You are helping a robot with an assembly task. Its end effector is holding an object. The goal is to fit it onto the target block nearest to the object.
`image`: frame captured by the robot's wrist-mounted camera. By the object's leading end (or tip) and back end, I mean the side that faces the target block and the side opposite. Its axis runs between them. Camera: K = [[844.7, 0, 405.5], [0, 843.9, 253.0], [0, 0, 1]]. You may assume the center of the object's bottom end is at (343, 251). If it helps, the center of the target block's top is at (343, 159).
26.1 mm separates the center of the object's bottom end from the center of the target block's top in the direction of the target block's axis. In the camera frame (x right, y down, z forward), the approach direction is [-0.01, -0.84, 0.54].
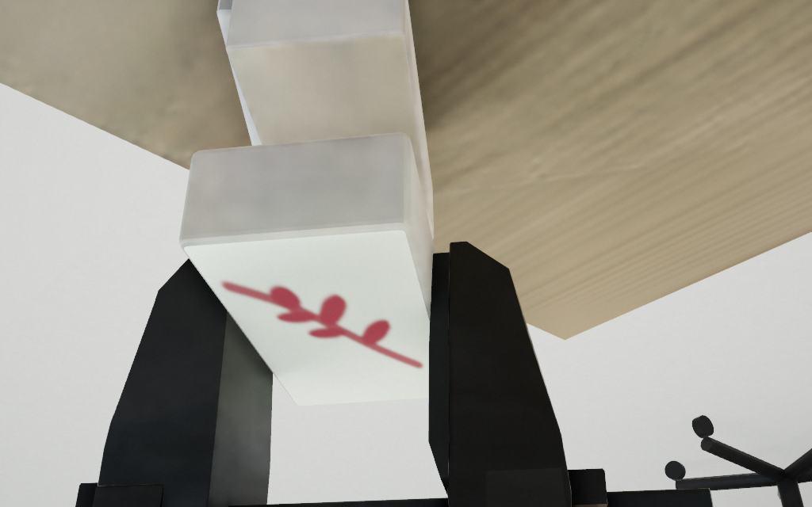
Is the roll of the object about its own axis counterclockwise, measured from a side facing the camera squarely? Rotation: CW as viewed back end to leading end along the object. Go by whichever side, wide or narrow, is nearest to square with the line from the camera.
yes

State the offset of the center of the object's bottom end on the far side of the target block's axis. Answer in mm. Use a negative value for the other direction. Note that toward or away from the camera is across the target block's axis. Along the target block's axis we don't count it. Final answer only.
-8

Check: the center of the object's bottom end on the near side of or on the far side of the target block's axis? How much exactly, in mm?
near side, 8 mm

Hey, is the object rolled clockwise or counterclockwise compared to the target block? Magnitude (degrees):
counterclockwise, 2 degrees

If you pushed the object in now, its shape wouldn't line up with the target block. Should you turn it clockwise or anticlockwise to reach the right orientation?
Turn it clockwise.

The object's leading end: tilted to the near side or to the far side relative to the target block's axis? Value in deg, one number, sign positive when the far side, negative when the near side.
-3

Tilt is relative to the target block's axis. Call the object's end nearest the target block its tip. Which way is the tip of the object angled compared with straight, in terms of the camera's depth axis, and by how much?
Toward the camera, 3°

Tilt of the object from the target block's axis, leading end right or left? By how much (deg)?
0 degrees

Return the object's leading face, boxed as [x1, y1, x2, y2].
[188, 127, 452, 333]

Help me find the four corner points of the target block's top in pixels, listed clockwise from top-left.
(220, 47), (406, 31), (434, 241), (299, 250)

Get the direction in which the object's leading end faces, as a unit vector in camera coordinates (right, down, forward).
[0.00, -0.87, 0.50]

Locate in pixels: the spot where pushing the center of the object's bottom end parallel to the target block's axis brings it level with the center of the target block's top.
(348, 130)

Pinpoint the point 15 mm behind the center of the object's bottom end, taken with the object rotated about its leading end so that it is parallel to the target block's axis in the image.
(340, 333)
